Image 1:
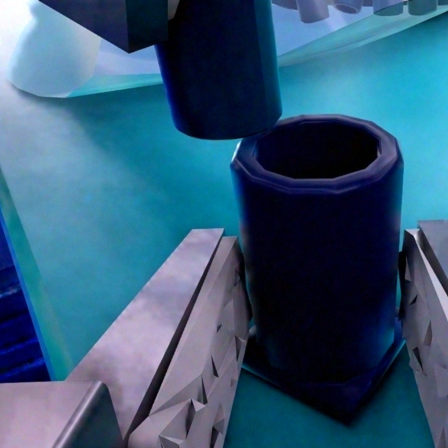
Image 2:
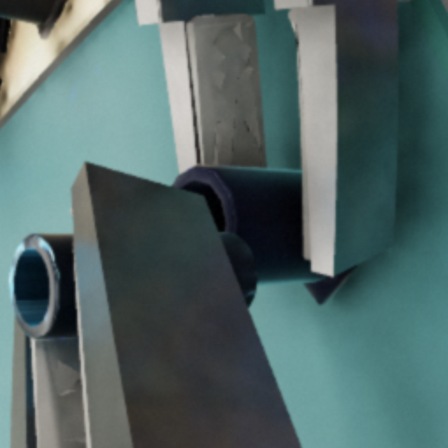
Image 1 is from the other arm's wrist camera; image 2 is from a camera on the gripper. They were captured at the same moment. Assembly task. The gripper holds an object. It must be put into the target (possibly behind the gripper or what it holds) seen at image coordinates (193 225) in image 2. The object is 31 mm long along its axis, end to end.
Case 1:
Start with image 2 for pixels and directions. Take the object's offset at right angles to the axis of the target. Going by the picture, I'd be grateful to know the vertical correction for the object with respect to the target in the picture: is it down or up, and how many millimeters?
Up, 7.5 mm

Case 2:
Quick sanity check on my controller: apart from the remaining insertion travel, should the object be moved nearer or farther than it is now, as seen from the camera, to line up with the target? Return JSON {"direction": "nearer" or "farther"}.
{"direction": "farther"}

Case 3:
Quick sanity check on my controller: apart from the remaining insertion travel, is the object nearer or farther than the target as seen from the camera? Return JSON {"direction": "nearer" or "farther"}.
{"direction": "nearer"}
